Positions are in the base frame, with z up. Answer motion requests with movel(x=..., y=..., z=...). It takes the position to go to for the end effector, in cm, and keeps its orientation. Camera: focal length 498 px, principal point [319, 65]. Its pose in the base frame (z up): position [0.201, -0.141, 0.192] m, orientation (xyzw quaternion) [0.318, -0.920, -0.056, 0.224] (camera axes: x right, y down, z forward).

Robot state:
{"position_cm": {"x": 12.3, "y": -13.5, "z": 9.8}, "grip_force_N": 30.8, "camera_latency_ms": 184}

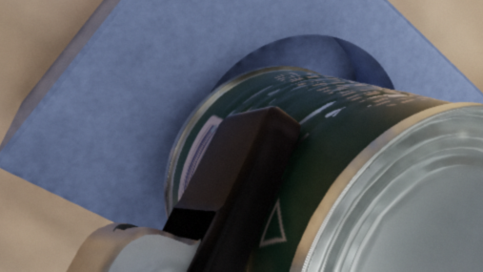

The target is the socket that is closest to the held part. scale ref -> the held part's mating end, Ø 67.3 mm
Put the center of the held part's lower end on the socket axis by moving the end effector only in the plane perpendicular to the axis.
movel(x=11.7, y=-14.7, z=9.8)
